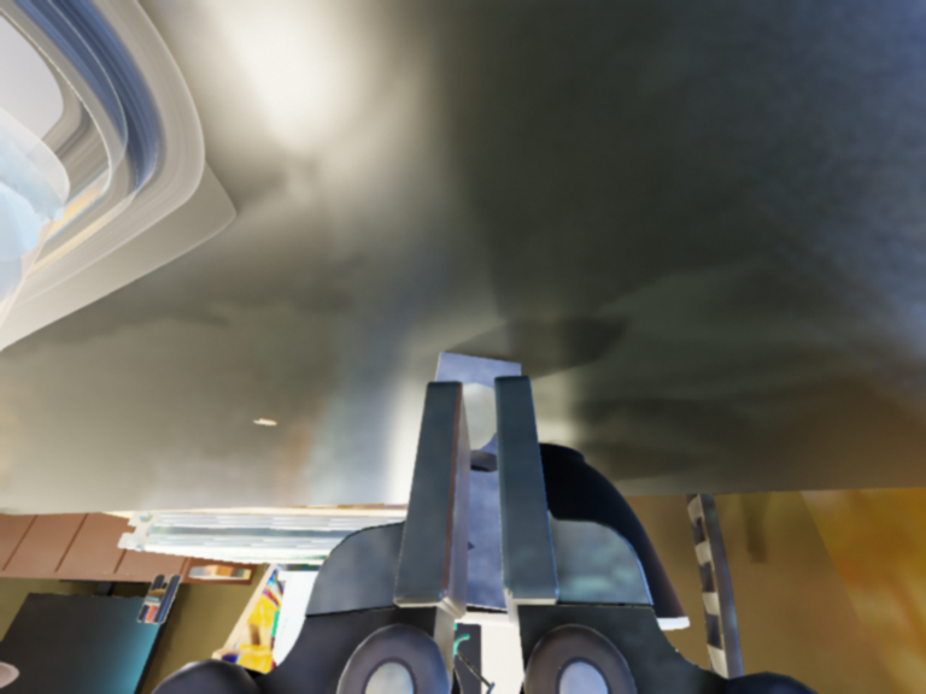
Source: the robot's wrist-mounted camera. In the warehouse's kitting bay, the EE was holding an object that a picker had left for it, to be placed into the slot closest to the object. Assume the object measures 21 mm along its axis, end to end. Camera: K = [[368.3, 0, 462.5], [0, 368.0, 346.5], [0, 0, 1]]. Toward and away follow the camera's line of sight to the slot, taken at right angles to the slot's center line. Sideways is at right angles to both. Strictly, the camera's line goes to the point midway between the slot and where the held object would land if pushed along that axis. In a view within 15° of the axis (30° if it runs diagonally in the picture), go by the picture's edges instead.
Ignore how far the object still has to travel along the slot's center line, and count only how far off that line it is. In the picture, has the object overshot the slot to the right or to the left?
It has overshot to the left.

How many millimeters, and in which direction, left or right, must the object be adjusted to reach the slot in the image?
1.5 mm, right

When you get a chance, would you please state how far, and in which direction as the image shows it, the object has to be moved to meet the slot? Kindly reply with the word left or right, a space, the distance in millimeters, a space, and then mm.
right 1.5 mm

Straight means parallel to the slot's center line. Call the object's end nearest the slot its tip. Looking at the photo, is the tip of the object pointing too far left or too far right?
It's pointing too far right.

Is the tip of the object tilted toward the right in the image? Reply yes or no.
yes

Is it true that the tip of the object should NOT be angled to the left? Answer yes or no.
no

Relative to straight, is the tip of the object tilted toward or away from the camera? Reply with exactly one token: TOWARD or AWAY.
TOWARD

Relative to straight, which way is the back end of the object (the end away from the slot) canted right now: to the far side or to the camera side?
Far side
